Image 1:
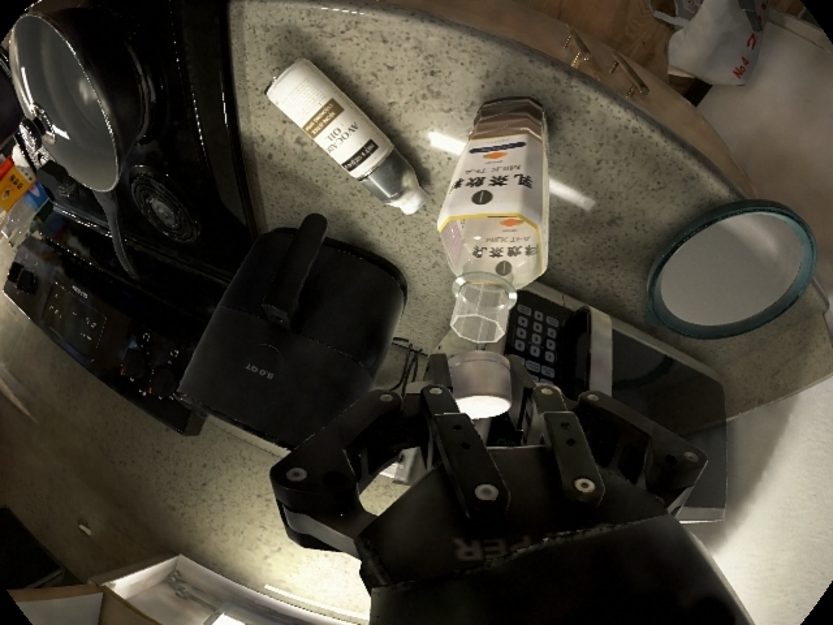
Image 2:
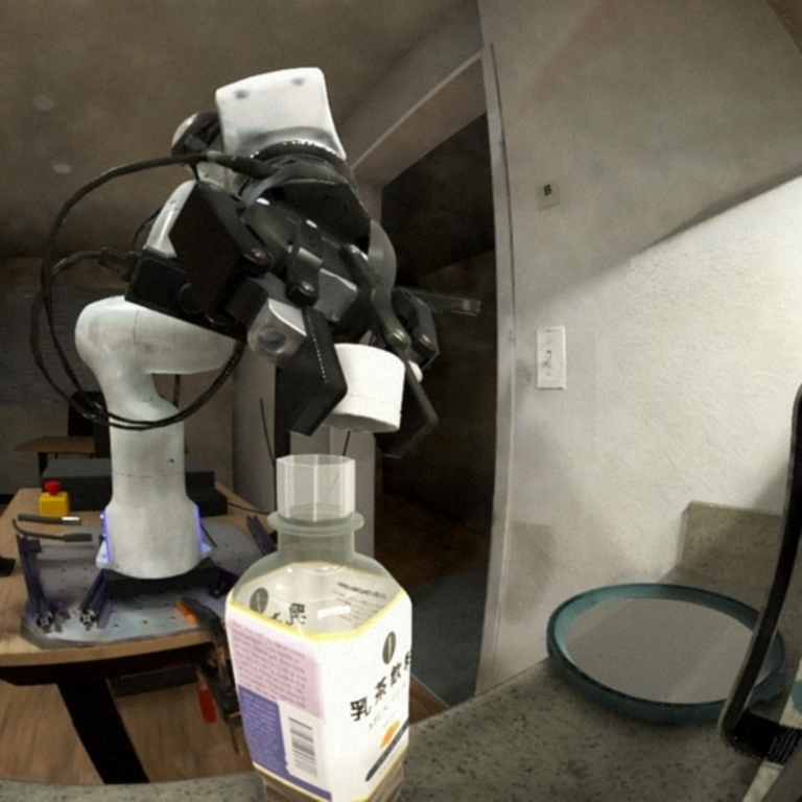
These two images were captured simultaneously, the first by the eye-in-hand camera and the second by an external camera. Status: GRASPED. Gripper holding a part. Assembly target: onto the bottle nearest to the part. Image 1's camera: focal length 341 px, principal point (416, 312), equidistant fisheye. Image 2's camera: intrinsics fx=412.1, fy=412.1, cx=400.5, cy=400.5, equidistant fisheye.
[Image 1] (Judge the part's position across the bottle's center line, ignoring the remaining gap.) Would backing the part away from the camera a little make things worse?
Yes
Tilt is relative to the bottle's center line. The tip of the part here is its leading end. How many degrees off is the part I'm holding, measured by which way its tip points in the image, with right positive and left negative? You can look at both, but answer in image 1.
-14°
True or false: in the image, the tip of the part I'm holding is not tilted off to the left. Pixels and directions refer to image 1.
False
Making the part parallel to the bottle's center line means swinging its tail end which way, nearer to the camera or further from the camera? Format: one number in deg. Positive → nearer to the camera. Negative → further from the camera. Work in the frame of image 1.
-3
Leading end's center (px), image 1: (477, 365)
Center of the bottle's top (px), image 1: (477, 329)
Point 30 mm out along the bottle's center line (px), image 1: (463, 388)
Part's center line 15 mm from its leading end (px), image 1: (478, 394)
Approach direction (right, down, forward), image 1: [0.27, -0.82, 0.50]
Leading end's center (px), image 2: (348, 424)
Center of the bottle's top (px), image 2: (315, 459)
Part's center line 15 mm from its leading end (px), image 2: (356, 379)
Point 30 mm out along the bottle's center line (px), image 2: (317, 370)
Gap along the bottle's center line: 12.6 mm
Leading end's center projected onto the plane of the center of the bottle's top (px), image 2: (348, 463)
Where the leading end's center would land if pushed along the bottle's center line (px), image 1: (481, 343)
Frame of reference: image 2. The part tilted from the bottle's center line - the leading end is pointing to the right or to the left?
Left
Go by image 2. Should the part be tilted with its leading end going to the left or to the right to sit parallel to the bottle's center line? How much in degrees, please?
9° right
